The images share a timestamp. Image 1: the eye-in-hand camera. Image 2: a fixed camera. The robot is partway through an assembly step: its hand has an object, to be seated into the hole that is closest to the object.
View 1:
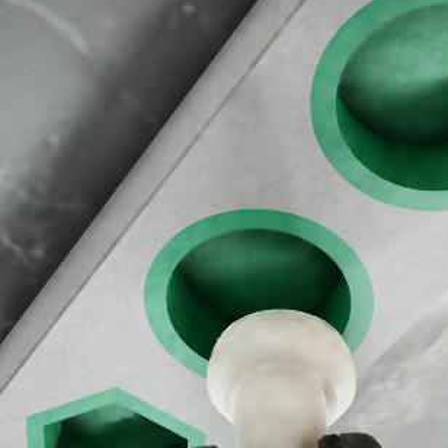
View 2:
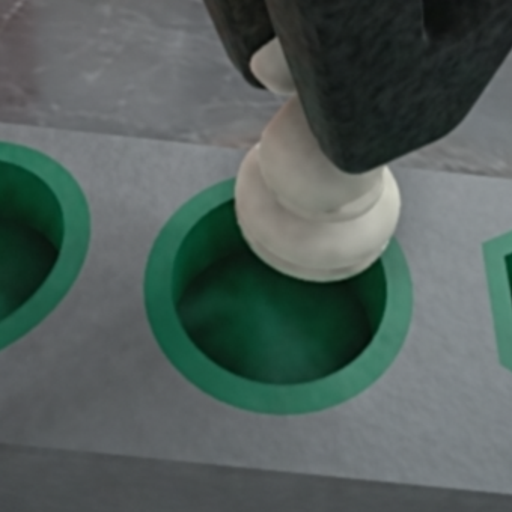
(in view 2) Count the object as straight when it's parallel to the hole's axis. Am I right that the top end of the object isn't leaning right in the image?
No
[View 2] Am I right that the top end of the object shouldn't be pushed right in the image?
Yes
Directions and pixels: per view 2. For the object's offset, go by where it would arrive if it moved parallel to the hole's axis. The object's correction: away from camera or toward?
Toward the camera.
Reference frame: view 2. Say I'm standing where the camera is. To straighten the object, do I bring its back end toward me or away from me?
Toward
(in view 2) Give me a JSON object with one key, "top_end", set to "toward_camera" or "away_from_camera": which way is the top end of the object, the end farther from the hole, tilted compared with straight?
{"top_end": "away_from_camera"}
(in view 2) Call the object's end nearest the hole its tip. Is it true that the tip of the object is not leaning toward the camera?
No
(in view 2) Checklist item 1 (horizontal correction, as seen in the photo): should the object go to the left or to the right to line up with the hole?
Left
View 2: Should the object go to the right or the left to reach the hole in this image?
The left
